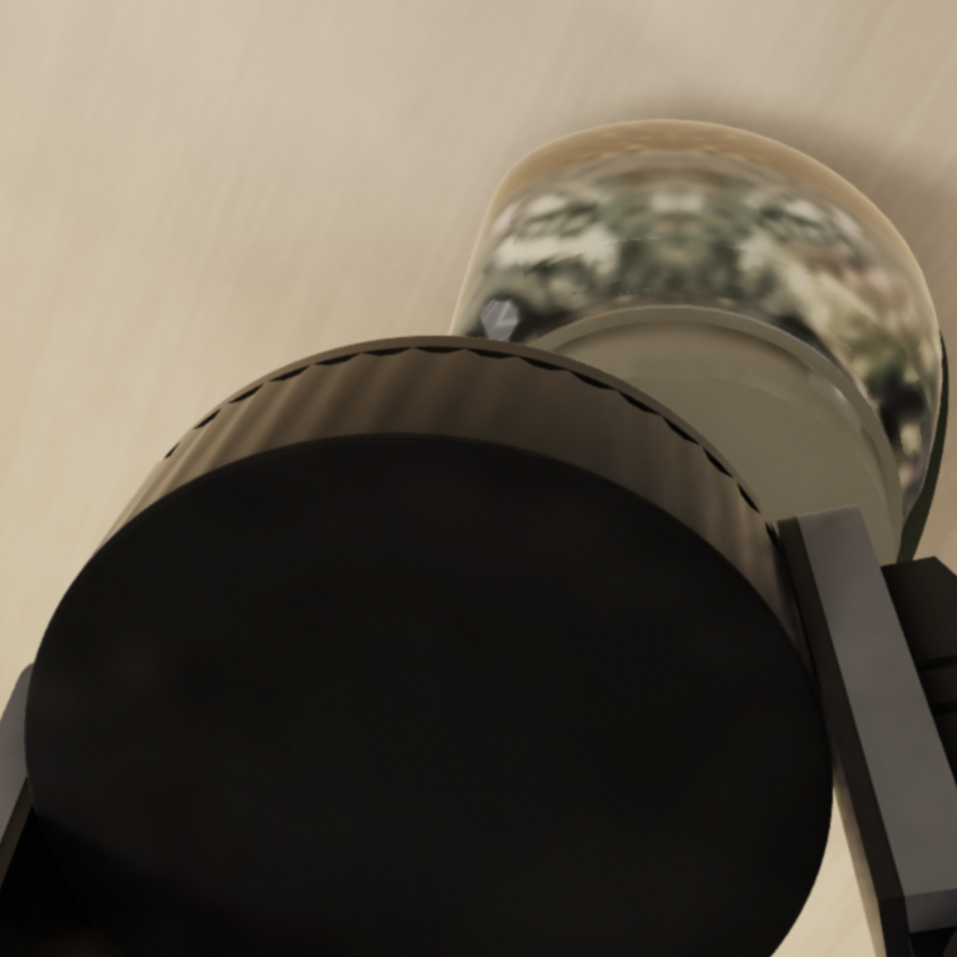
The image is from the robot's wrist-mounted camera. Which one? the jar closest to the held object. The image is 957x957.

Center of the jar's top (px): (666, 582)
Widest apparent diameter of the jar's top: 452 px
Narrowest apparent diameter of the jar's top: 386 px
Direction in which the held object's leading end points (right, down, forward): [0.06, -0.39, 0.92]
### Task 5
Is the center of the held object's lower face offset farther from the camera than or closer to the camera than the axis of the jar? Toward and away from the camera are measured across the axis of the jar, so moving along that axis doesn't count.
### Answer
Closer
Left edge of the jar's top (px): (441, 574)
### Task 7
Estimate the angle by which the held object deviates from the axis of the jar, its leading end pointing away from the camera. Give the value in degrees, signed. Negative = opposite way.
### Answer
0
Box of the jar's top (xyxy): [443, 373, 895, 763]
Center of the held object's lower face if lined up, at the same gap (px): (686, 786)
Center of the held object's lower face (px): (452, 659)
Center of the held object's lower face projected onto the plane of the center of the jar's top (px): (485, 479)
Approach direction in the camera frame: [0.06, -0.39, 0.92]
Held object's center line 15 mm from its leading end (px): (432, 767)
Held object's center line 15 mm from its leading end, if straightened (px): (432, 767)
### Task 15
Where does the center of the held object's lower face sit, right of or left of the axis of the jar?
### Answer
Left
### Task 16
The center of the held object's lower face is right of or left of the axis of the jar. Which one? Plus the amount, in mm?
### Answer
Left, 22.1 mm
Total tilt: 0°
